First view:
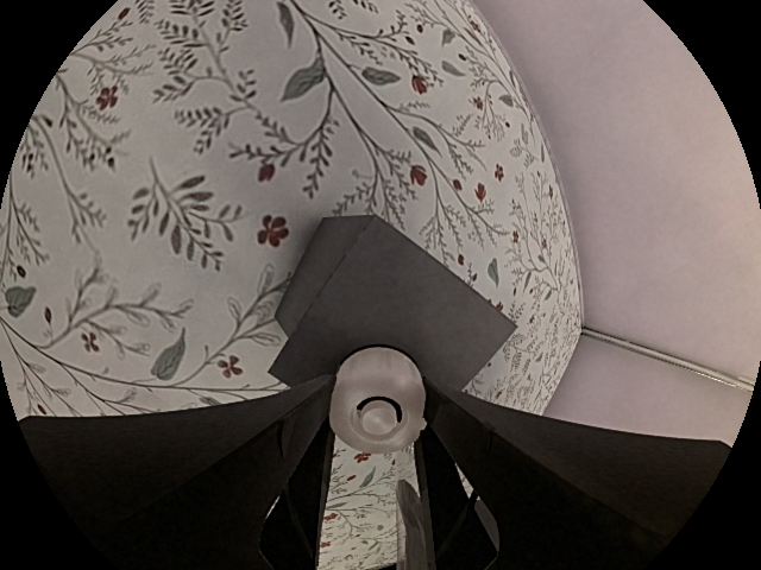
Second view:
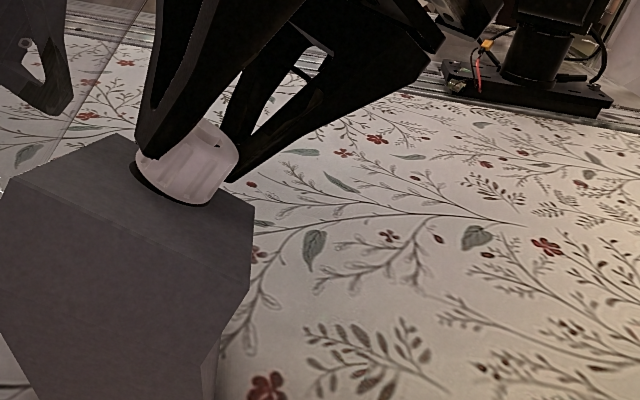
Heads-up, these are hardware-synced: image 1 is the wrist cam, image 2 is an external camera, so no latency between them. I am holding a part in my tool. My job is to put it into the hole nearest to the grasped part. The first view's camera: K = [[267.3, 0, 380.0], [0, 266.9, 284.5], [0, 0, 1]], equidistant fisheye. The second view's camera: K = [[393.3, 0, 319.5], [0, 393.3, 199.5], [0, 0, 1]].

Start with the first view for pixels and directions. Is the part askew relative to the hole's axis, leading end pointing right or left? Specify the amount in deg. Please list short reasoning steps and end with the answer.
Leading end at (378, 387)
20 mm back along its center line: (378, 420)
If it were straight, that would be at (379, 430)
The difference has a component of 0.4 px left
At about 3.86 px/mm, that's 0.4 / 3.86 = 0.1 mm
Its rear end leans asin(0.1 / 20) = 0° that way
Answer: 0°
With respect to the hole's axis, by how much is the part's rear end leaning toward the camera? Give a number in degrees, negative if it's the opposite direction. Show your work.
Leading end at (378, 387)
20 mm back along its center line: (378, 420)
If it were straight, that would be at (379, 430)
The difference has a component of 9.6 px toward the camera
At about 2.63 px/mm, that's 9.6 / 2.63 = 3.7 mm
Its rear end leans asin(3.7 / 20) = 11° that way, so its leading end points away from the camera
Answer: 11
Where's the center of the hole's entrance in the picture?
(378, 381)
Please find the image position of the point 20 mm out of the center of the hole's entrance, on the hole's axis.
(378, 422)
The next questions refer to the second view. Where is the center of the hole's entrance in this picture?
(171, 183)
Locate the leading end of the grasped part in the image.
(175, 175)
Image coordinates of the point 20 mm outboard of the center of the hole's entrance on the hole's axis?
(198, 133)
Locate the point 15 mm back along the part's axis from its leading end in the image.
(199, 142)
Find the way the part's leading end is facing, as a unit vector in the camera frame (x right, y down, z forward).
[-0.64, 0.71, 0.30]
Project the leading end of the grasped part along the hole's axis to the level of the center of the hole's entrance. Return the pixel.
(171, 183)
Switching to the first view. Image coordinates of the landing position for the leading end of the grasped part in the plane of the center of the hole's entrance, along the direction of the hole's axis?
(378, 382)
